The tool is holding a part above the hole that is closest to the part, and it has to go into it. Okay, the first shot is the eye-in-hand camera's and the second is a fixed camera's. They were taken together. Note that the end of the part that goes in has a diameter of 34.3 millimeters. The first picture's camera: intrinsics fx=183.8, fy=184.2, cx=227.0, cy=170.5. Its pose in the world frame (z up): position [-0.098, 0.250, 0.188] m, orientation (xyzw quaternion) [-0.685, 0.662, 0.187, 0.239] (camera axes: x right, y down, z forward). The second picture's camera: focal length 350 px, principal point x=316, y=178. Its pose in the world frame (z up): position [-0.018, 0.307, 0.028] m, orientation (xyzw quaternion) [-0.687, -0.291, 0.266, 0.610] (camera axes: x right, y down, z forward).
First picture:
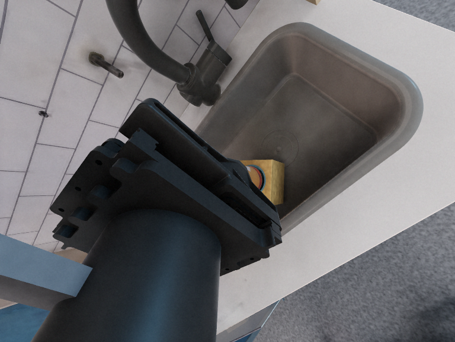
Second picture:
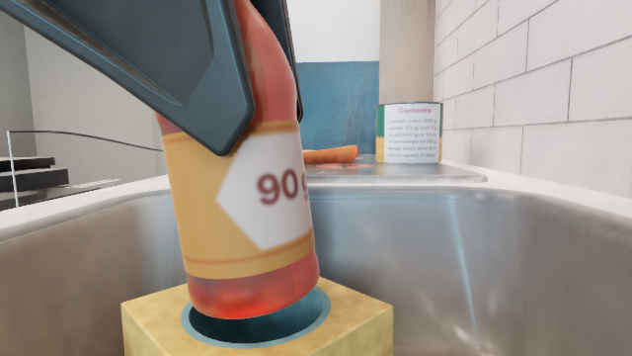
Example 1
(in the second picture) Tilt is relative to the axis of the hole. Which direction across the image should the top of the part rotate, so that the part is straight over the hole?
Right
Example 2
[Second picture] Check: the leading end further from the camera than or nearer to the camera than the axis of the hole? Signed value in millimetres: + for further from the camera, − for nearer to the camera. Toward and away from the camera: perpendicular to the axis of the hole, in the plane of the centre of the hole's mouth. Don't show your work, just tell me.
-0.2
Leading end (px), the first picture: x=249, y=180
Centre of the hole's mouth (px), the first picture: x=251, y=180
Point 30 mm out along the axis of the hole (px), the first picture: x=238, y=179
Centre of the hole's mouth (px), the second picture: x=258, y=305
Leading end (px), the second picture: x=257, y=289
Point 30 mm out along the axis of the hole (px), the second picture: x=254, y=195
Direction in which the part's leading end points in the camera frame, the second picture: [0.13, 0.98, 0.11]
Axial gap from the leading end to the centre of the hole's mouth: 4.5 mm
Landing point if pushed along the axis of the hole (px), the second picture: x=258, y=305
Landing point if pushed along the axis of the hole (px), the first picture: x=251, y=180
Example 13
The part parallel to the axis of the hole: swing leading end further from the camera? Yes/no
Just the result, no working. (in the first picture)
No
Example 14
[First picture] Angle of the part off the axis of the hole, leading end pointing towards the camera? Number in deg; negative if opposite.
-5
